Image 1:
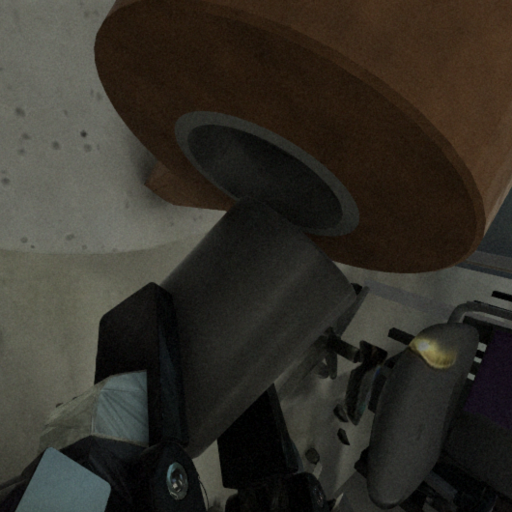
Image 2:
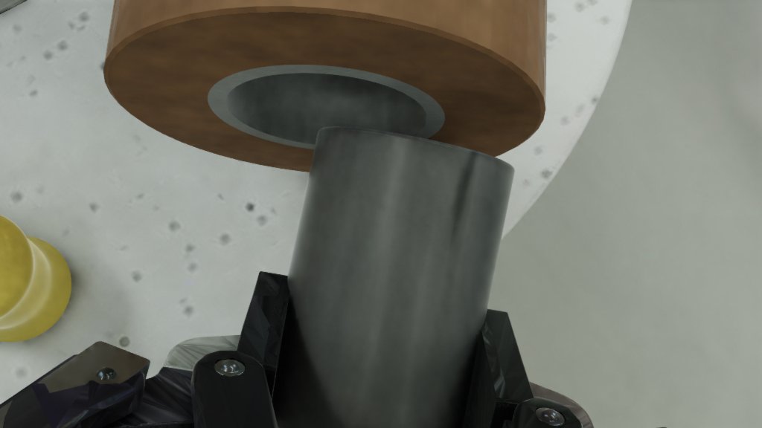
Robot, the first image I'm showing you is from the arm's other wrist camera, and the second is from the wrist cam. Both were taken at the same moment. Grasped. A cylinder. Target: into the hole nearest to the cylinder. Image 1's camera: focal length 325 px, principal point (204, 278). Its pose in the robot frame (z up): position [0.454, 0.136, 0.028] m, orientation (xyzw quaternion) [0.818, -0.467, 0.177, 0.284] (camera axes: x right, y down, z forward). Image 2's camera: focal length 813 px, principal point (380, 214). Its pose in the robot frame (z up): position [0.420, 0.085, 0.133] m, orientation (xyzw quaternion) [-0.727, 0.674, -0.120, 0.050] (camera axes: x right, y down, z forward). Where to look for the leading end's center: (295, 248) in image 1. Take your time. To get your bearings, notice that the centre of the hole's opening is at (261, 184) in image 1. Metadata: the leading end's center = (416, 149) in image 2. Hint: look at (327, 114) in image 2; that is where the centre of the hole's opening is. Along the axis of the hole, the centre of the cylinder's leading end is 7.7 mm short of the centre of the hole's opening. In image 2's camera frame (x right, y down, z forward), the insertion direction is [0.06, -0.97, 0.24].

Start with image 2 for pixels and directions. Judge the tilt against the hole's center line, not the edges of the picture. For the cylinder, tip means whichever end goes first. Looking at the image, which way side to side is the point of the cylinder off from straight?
Right

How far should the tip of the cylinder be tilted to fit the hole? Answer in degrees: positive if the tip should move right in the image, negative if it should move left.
-8°

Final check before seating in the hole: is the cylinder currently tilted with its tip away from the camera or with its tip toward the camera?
It is tilted with its tip 13° toward the camera.

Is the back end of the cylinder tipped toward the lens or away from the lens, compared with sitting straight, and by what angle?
Away from the lens, 13°

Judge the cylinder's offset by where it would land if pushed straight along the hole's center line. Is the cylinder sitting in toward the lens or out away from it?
in

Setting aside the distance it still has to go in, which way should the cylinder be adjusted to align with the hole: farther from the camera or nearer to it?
Farther

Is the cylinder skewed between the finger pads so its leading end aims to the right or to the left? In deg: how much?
2° right

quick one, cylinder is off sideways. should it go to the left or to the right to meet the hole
to the left

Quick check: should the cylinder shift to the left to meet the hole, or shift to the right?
It should shift to the left.
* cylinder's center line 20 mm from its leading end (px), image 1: (247, 297)
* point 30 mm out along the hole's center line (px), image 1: (203, 282)
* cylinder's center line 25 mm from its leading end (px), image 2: (393, 261)
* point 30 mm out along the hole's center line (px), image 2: (316, 245)
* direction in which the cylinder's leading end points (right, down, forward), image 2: [0.20, -0.98, 0.03]
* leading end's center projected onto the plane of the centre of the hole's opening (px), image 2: (418, 116)
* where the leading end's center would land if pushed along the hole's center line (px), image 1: (308, 225)

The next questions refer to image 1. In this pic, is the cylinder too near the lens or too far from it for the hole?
Too far
